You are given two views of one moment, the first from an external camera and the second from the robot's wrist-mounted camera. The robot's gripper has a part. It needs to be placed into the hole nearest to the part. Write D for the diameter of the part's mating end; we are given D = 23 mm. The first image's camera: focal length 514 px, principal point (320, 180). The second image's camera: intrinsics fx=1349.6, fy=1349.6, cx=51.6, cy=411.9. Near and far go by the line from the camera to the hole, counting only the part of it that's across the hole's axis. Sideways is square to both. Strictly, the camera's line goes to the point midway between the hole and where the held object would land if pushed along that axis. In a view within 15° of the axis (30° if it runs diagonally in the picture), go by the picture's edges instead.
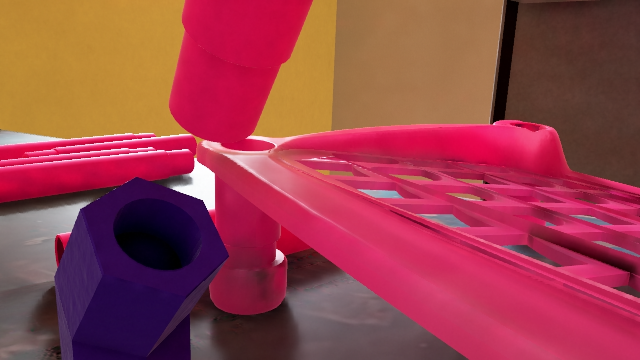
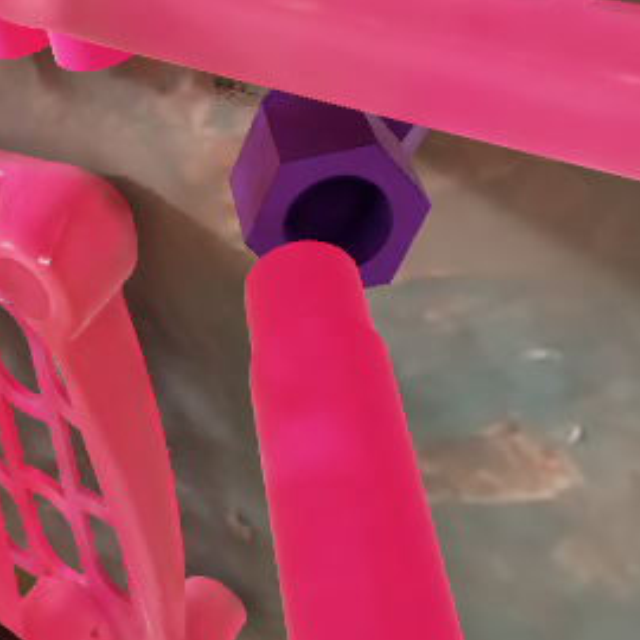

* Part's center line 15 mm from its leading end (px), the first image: (228, 66)
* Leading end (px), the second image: (300, 284)

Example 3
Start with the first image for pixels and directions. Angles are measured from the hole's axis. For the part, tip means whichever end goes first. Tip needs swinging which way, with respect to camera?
Toward the camera.

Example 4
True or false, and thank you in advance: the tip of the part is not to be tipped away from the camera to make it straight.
True
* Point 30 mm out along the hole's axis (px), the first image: (200, 157)
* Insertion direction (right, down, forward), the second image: [-0.01, -0.59, 0.81]

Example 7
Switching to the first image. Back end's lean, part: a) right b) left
b

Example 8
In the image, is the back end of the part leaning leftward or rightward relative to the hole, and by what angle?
Leftward, 7.9°
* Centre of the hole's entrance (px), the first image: (159, 232)
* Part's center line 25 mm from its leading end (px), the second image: (318, 369)
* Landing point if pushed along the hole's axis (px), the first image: (170, 196)
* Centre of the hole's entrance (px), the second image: (337, 225)
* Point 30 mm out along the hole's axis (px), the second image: (364, 295)
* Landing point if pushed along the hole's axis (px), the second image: (277, 206)

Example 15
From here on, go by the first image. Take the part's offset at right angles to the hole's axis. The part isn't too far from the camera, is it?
Yes, it is.

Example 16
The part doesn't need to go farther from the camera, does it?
No, it doesn't.
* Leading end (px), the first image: (213, 114)
